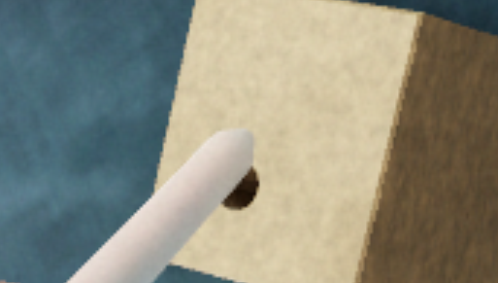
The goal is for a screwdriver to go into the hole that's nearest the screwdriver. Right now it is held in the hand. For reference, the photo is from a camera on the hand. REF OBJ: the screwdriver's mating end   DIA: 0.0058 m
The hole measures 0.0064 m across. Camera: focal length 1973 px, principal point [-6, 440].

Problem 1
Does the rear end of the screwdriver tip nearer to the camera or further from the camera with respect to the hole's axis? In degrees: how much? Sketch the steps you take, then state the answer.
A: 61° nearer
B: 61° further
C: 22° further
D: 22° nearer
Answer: Leading end at [243, 139]
30 mm back along its center line: [176, 212]
If it were straight, that would be at [86, 109]
The difference has a component of 85.8 px nearer to the camera
At about 7.68 px/mm, that's 85.8 / 7.68 = 11.2 mm
Its rear end leans asin(11.2 / 30) = 22° that way, so its leading end points further from the camera
Final answer: D

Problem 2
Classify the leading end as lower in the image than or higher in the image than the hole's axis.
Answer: Higher

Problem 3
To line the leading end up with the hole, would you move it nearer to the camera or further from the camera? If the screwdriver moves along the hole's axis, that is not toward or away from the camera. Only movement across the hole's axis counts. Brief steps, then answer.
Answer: Leading end at [243, 139], hole at [237, 185]
Gap along the axis ≈ 13.3 mm
Pushed straight in, it lands at [303, 150]
Its miss has a component of 58.9 px nearer to the camera
Scale that way ≈ 6.85 px/mm
Offset = 58.9 / 6.85 = 8.6 mm
Final answer: Further

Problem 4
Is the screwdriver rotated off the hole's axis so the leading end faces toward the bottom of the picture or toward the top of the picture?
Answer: Up

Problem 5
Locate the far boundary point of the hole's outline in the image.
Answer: [216, 181]

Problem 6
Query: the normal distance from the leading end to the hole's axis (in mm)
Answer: 10.2 mm
